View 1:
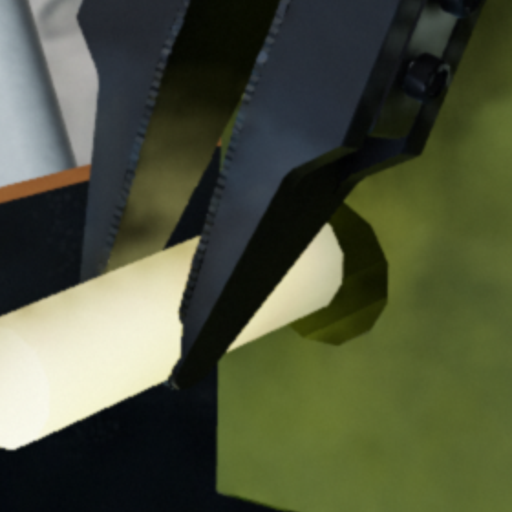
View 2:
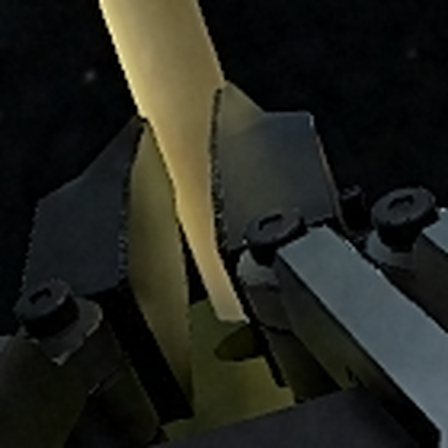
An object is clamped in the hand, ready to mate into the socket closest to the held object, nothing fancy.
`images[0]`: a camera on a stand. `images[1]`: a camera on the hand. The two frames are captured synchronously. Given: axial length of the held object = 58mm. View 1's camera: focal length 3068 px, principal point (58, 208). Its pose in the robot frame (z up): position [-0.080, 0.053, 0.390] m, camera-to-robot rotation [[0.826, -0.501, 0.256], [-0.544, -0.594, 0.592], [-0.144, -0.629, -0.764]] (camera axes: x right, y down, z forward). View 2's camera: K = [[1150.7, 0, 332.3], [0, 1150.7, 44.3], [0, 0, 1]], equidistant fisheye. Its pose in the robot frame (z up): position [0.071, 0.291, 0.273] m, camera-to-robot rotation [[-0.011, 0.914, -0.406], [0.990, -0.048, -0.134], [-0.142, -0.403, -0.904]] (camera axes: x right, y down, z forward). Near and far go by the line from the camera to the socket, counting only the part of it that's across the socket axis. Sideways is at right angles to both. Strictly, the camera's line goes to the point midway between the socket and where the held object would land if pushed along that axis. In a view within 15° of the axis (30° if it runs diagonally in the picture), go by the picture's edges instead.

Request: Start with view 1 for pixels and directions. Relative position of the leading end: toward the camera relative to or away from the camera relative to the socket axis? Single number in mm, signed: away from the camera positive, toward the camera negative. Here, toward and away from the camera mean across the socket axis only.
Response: -2.0
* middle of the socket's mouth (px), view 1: (321, 269)
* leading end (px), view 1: (294, 258)
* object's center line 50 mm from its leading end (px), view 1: (44, 366)
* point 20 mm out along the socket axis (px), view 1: (230, 311)
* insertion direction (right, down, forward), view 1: [0.60, -0.23, 0.76]
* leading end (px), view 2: (258, 301)
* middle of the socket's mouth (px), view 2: (270, 333)
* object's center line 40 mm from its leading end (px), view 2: (169, 61)
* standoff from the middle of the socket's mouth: 6.8 mm
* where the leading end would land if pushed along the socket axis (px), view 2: (273, 339)
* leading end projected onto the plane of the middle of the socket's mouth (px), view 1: (324, 244)

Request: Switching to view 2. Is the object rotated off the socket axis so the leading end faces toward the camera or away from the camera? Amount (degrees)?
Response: away, 1 degree
